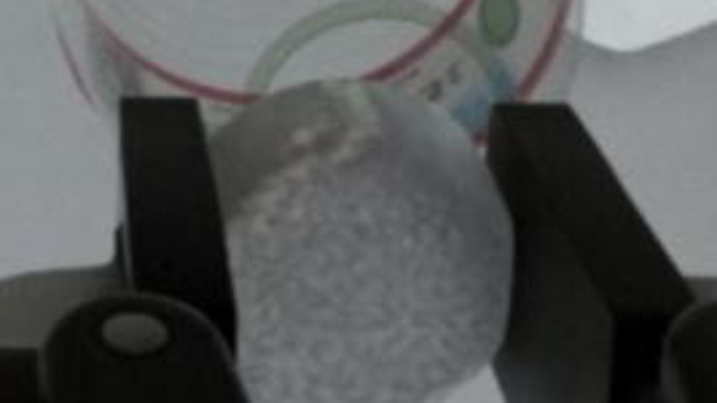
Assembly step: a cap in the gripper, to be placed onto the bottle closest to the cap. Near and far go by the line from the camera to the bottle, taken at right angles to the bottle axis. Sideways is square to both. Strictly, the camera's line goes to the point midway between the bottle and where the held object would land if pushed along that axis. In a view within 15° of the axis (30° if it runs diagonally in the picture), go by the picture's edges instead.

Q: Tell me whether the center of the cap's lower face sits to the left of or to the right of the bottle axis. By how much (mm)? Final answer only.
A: 6.6 mm left
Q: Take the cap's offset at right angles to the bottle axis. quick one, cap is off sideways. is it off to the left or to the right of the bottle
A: to the left
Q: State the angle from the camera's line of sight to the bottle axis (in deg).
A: 28
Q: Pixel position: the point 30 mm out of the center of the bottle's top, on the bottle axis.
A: [464, 349]
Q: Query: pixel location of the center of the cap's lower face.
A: [334, 226]
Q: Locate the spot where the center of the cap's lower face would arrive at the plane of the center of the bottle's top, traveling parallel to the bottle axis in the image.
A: [318, 175]
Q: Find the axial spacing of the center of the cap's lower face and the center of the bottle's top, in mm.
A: 10.3
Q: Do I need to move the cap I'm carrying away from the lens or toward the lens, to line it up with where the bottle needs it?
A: I need to move it away from the lens.
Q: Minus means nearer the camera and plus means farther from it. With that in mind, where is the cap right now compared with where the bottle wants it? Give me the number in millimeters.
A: -2.9 mm
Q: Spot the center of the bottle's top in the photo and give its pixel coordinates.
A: [395, 178]
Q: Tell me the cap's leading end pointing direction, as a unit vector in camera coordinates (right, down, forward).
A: [-0.01, -0.27, 0.96]
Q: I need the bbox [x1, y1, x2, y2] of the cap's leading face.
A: [174, 76, 495, 369]
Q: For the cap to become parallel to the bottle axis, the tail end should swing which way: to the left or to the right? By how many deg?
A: 1° left
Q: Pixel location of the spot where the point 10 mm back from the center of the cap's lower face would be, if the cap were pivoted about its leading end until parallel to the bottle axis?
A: [352, 283]
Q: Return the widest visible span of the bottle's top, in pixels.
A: 242
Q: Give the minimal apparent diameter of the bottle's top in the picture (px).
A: 216
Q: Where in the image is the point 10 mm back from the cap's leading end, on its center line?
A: [353, 281]
